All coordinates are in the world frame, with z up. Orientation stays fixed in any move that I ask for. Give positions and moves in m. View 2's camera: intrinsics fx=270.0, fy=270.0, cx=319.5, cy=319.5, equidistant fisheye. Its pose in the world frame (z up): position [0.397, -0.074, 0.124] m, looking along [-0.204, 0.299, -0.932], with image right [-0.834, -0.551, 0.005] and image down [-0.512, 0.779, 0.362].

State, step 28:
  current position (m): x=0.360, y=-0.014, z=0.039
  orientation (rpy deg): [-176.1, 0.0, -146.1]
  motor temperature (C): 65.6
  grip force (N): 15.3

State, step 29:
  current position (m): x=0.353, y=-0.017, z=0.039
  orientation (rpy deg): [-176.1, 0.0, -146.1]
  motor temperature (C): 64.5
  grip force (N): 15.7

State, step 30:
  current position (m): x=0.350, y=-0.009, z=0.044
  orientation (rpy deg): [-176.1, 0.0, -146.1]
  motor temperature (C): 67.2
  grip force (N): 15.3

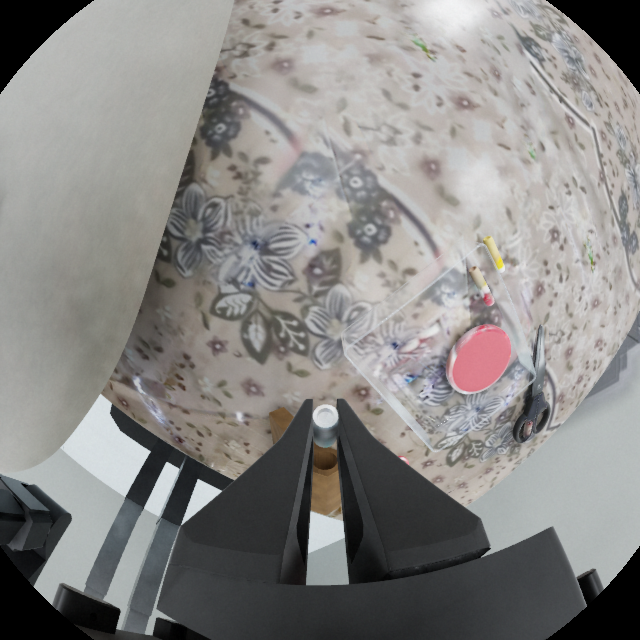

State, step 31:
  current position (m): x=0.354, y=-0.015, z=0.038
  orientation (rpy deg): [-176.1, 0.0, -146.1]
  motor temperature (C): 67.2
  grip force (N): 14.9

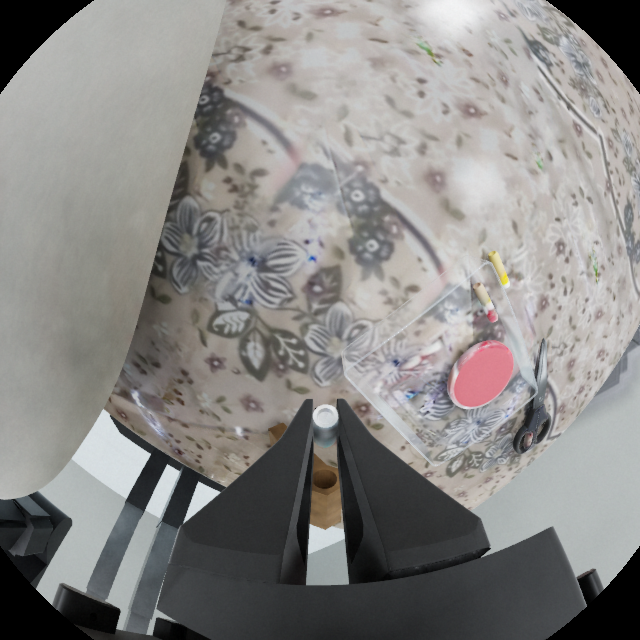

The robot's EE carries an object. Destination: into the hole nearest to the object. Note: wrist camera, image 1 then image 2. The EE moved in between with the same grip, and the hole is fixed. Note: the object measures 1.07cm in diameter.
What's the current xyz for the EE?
x=0.354, y=-0.015, z=0.038
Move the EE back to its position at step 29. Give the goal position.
x=0.353, y=-0.017, z=0.039
